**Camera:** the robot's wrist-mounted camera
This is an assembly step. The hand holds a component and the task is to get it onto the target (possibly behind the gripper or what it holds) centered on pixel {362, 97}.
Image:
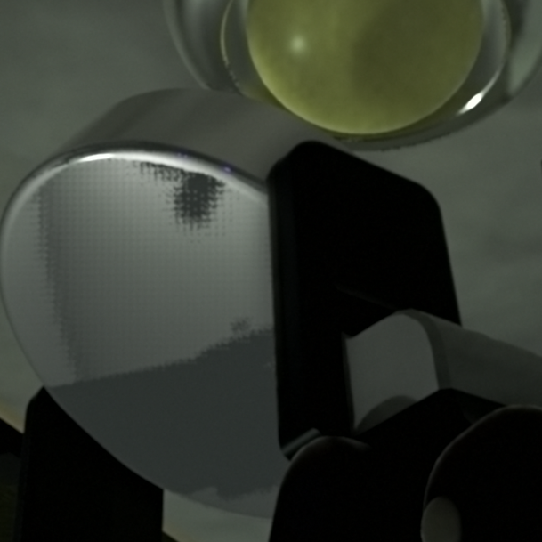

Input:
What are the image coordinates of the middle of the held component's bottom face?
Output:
(237, 287)

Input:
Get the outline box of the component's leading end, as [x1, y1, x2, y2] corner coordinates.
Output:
[53, 88, 452, 454]

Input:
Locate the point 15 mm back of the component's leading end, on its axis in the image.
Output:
(187, 352)

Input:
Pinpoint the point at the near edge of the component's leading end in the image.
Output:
(262, 101)

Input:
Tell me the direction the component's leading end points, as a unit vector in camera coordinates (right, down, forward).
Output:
[0.44, -0.51, 0.74]

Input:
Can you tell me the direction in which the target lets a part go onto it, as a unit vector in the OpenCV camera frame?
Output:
[0.08, -0.78, 0.62]

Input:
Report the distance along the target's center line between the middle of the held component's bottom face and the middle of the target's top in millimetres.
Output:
41.5 mm

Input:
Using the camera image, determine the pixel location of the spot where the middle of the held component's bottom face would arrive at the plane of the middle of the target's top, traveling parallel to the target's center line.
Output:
(256, 81)

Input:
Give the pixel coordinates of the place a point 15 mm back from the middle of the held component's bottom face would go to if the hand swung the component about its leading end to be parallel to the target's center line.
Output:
(228, 380)

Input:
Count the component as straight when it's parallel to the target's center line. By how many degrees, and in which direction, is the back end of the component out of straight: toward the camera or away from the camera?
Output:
16.6°, toward the camera

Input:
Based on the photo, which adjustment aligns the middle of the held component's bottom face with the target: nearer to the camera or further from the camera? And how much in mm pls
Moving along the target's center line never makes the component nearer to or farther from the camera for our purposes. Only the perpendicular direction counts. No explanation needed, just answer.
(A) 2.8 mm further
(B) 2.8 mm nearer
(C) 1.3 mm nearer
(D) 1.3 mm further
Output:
A

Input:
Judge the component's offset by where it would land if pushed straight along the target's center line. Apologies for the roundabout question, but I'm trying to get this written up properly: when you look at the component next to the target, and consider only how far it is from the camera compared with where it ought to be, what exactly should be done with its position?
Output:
Move it farther from the camera

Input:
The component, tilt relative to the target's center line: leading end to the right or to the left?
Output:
right

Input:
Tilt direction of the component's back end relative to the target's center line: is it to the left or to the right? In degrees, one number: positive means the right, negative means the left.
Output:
-21.4

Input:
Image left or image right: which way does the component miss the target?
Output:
Image left

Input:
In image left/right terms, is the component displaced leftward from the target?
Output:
Yes

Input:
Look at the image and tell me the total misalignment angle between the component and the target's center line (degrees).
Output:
26.9 degrees
